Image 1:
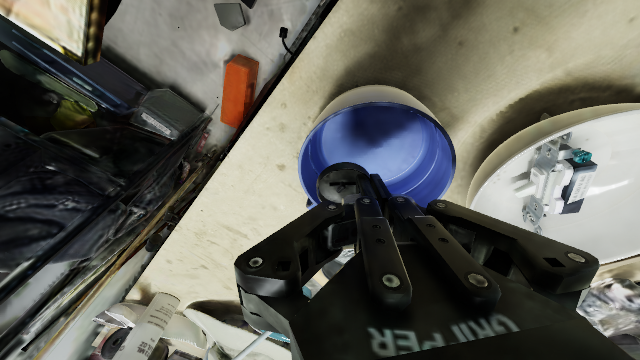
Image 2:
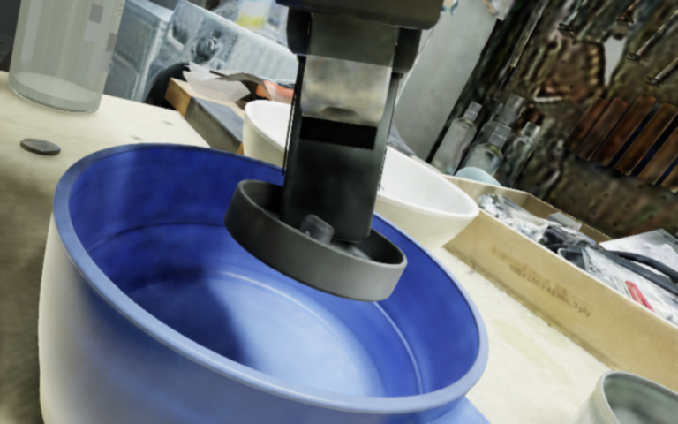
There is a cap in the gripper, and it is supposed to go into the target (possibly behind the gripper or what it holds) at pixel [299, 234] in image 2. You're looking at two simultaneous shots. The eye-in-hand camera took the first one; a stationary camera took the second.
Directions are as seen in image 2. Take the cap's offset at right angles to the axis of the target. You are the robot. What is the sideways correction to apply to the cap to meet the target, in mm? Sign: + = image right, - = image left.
-3.9 mm

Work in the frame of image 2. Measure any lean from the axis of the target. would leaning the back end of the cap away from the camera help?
no

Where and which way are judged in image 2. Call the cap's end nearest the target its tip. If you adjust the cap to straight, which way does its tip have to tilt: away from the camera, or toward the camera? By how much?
Away from the camera, 8.4 degrees

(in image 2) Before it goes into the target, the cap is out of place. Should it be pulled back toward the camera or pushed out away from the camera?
Pushed out

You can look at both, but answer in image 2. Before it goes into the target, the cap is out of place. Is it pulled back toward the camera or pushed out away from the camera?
Pulled back

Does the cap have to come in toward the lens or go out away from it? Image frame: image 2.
out
